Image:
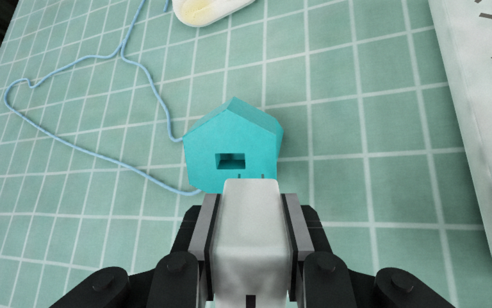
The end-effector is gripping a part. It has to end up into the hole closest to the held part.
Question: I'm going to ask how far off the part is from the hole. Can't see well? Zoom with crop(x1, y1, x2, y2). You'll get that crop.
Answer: crop(170, 140, 310, 280)
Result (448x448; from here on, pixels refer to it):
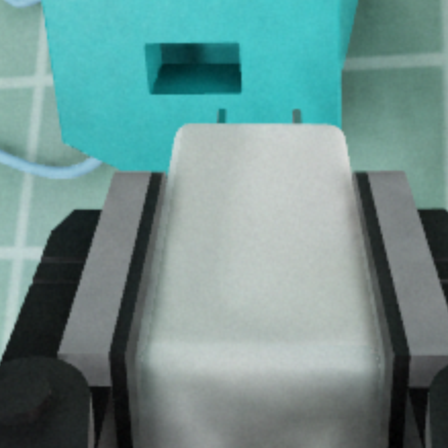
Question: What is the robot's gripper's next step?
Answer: Tilt the part's back end 4° left, pivoting on its leading end. Turn it 3° counterclockwise, as seen from its back end. Move the part 14.2 mm left and 4.2 mm to the far side. Then slide it straight in.
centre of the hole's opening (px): [193, 68]
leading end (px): [259, 124]
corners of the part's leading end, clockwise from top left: [217, 107], [301, 107], [300, 141], [218, 140]
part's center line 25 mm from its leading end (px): [259, 206]
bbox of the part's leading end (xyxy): [217, 107, 301, 141]
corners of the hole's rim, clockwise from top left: [143, 43], [239, 42], [242, 93], [148, 94]
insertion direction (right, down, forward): [0.09, -0.39, 0.92]
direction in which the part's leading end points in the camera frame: [0.02, -0.39, 0.92]
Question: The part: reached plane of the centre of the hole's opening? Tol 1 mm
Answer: no
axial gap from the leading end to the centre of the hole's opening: 23.9 mm
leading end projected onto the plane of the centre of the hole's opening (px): [267, 67]
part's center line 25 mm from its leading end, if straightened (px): [247, 205]
